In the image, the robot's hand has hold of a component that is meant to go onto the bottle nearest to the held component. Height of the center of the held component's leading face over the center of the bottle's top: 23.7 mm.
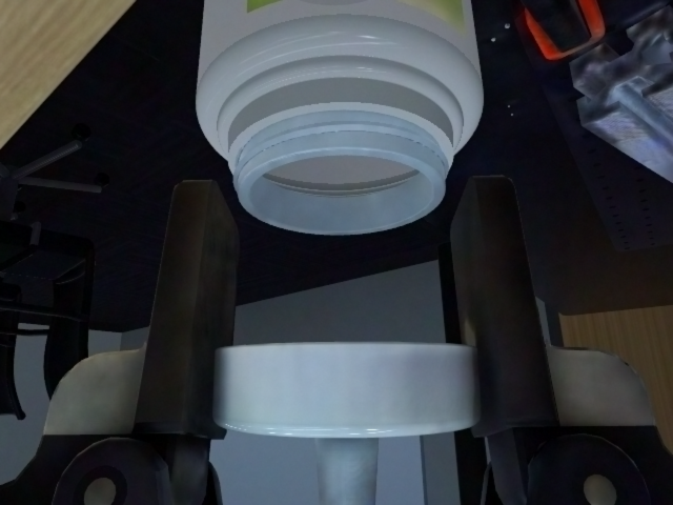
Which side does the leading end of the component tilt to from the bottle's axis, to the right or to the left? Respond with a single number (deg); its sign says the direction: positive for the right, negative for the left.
1
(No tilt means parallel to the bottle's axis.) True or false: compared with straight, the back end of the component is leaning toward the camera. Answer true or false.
false
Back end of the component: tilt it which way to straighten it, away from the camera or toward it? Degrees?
Toward the camera, 4°
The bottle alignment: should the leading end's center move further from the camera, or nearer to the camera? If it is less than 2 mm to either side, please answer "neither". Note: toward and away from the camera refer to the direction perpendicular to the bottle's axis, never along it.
Nearer
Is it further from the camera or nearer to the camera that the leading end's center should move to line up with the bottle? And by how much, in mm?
3.7 mm nearer
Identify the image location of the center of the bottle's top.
(341, 201)
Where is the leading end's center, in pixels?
(345, 349)
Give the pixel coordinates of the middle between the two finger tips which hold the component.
(343, 201)
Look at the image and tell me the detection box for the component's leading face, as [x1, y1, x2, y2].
[215, 341, 476, 353]
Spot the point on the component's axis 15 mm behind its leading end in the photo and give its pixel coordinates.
(346, 451)
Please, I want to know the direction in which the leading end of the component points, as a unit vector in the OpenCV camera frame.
[-0.01, -0.97, 0.24]
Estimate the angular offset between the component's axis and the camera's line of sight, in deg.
87
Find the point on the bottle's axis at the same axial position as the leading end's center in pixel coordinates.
(345, 346)
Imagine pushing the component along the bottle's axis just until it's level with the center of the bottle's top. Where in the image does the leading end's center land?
(342, 210)
